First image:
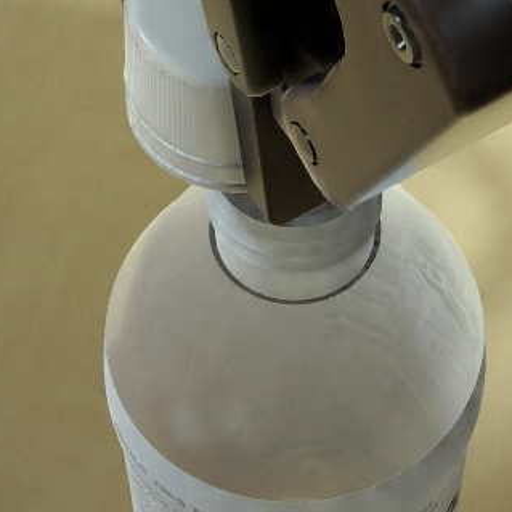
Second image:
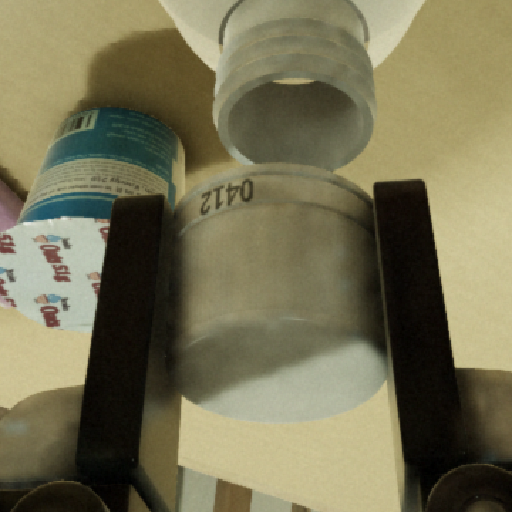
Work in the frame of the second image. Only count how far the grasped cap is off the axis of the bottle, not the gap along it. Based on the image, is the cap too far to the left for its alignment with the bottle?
Yes
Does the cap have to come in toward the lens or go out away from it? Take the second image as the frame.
in
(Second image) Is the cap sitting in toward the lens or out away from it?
out
